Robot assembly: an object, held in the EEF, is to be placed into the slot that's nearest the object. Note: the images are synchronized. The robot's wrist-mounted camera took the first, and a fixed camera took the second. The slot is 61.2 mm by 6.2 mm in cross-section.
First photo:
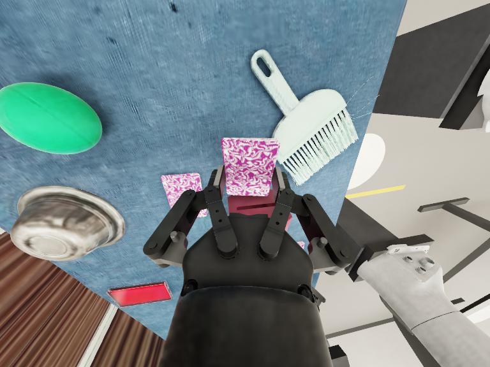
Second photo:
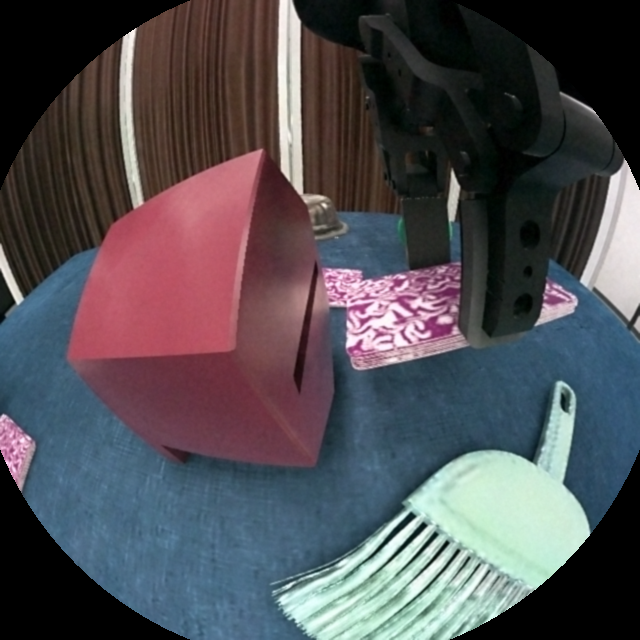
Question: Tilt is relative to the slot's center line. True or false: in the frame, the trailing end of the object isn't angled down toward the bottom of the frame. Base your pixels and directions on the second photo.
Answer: True
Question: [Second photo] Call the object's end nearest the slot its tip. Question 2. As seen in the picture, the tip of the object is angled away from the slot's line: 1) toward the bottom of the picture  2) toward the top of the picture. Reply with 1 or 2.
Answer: 1
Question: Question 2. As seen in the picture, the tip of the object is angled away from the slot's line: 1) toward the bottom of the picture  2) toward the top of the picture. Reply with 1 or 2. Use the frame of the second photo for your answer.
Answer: 1
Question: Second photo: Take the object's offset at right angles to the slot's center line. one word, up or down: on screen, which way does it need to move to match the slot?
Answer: up
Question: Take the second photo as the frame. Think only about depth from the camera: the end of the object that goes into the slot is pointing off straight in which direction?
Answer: Away from the camera
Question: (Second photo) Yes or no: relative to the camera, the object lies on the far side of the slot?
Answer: Yes
